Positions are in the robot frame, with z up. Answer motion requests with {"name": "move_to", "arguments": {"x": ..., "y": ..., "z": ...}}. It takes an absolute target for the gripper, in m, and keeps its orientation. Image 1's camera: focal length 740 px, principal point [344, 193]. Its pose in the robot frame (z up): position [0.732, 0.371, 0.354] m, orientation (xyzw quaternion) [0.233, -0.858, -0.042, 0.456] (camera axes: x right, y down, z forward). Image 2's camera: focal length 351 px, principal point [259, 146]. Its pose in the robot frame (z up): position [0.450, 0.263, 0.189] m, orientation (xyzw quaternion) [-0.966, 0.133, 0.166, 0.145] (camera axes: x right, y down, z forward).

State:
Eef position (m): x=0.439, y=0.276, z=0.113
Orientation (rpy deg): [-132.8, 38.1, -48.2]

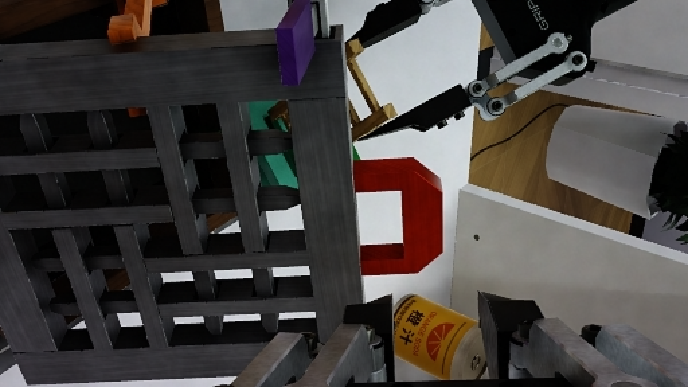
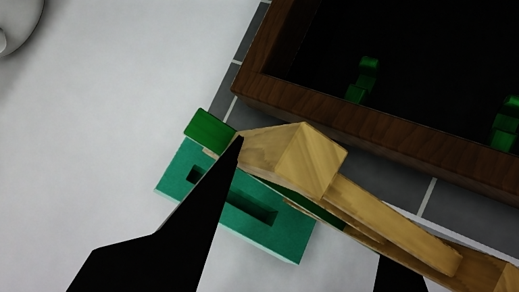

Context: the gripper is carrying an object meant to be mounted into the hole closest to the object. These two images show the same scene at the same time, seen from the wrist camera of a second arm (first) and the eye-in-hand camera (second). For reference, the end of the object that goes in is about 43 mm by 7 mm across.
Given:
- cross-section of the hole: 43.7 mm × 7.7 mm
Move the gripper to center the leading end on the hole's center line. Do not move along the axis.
{"name": "move_to", "arguments": {"x": 0.437, "y": 0.269, "z": 0.113}}

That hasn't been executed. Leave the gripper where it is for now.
{"name": "move_to", "arguments": {"x": 0.439, "y": 0.276, "z": 0.113}}

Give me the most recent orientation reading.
[-132.8, 38.1, -48.2]
